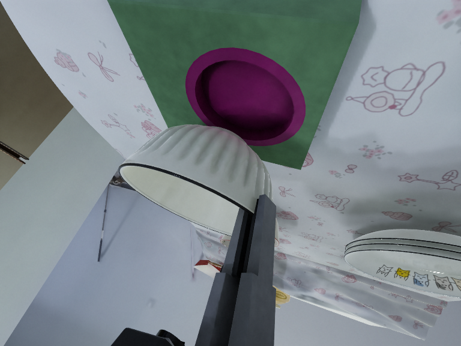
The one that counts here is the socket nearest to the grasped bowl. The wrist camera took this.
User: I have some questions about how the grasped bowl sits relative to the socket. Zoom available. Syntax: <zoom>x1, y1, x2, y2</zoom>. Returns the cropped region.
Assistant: <zoom>130, 0, 380, 250</zoom>
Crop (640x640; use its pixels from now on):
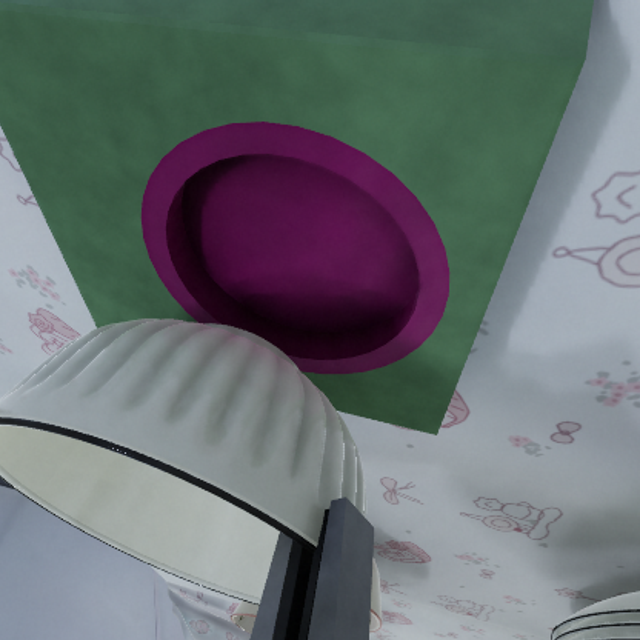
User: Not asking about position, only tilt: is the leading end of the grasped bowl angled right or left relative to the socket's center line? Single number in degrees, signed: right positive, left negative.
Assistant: 2
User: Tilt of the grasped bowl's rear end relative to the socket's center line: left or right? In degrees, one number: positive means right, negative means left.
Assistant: -2
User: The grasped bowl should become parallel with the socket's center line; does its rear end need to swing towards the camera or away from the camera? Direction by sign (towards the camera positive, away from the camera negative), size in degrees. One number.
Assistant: 3
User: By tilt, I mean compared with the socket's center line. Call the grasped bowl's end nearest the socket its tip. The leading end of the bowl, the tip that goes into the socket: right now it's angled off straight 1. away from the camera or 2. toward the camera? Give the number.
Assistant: 2
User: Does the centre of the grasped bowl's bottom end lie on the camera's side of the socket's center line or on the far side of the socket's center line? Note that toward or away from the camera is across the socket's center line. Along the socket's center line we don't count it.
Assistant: far side
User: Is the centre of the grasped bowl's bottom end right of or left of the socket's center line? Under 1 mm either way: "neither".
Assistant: left
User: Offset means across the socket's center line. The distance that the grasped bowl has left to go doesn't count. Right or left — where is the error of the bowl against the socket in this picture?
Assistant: Left
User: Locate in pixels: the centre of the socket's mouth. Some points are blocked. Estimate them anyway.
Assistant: [287, 275]
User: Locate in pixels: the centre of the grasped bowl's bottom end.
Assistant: [241, 369]
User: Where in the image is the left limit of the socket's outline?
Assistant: [166, 220]
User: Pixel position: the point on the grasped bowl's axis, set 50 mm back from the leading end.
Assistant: [180, 498]
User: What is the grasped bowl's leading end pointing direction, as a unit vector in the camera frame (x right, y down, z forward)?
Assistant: [0.36, -0.84, 0.40]
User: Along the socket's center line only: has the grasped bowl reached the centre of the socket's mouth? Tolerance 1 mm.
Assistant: no
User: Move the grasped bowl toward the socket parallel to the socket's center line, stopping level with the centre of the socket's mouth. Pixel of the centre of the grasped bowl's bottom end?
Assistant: [257, 333]
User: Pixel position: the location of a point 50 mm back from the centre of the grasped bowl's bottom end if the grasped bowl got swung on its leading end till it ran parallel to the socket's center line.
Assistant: [185, 498]
